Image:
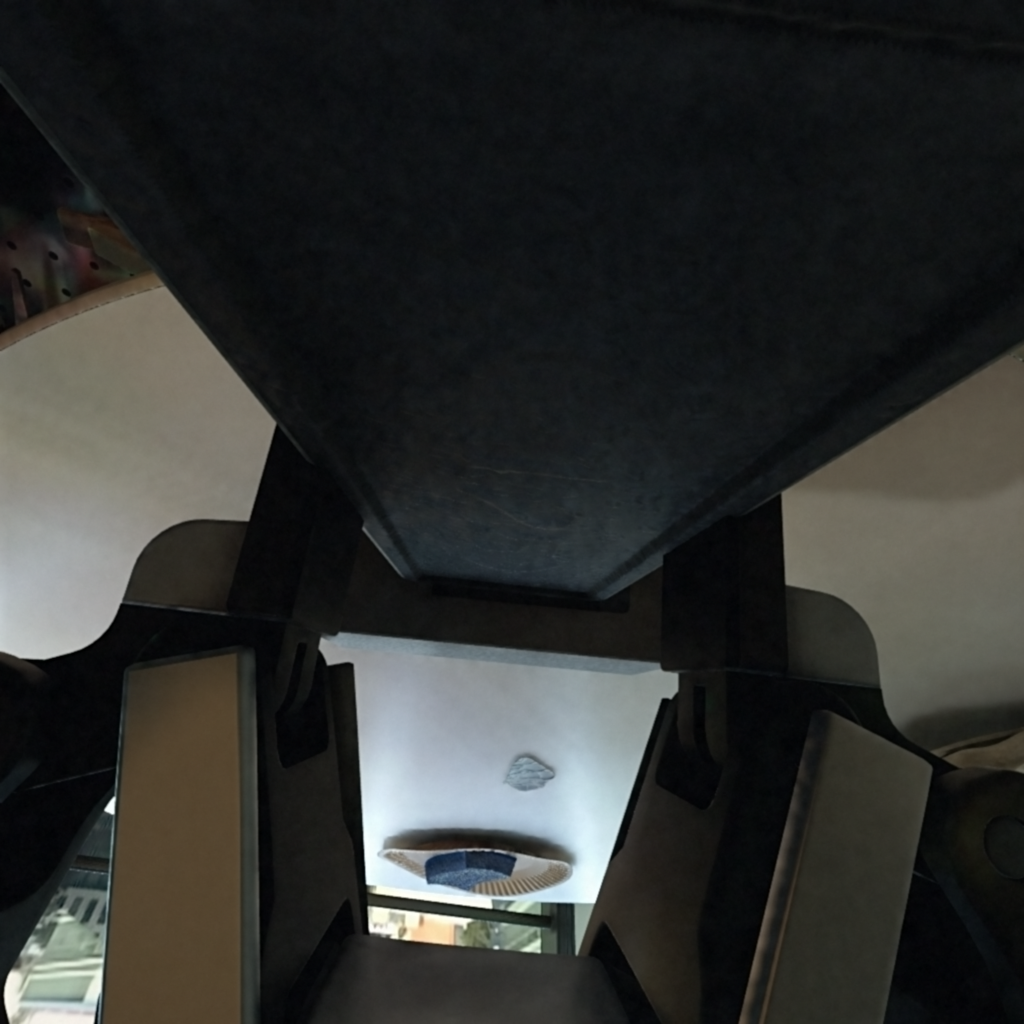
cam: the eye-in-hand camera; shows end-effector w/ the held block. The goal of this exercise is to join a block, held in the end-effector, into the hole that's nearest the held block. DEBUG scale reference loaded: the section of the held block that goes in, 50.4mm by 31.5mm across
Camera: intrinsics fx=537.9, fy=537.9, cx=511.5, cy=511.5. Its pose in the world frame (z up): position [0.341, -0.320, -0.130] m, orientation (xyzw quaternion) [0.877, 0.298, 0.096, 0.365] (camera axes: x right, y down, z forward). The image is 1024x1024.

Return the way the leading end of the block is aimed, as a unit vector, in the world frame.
[0.45, -0.75, -0.48]
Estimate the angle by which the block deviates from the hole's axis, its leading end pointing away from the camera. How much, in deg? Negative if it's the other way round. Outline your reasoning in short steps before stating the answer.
Leading end at x=509, y=532
50 mm back along its center line: x=524, y=458
If it were straight, that would be at x=528, y=441
The difference has a component of 16.6 px nearer to the camera
At about 5.33 px/mm, that's 16.6 / 5.33 = 3.1 mm
Its rear end leans asin(3.1 / 50) = 4° that way, so its leading end points further from the camera
Answer: 4
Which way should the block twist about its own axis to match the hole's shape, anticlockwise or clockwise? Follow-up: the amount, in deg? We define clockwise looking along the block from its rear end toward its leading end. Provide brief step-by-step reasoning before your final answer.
Across its leading end, its midline runs from x=418, y=522 to x=599, y=542
Matched to the hole, that would run from x=418, y=523 to x=599, y=541
So it's rolled about 1° clockwise
Answer: 1 degree anticlockwise
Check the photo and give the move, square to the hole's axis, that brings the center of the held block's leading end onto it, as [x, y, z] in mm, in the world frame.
[4.8, 2.5, 0.6]
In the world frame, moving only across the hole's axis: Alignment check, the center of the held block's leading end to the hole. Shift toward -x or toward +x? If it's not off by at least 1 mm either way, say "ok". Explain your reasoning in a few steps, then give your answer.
Move to the right ≈ 5.4 mm, along [0.88, 0.44, 0.15]
Move further from the camera ≈ 0.2 mm, along [-0.07, 0.45, -0.89]
x: 5.4 × 0.88 + 0.2 × -0.07 = 4.7 mm
Answer: +x
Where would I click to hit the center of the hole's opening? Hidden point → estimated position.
x=529, y=538
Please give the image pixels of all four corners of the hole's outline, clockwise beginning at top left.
x=436, y=468, x=631, y=489, x=629, y=614, x=417, y=593
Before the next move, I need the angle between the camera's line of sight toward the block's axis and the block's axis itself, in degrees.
15
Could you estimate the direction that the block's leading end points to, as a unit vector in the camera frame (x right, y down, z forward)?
[-0.06, 0.29, 0.96]
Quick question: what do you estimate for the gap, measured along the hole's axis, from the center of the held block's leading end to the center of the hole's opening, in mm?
1.4
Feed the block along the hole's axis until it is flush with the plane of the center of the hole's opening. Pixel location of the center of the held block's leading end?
x=509, y=534
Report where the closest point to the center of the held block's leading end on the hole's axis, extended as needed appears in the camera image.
x=530, y=537
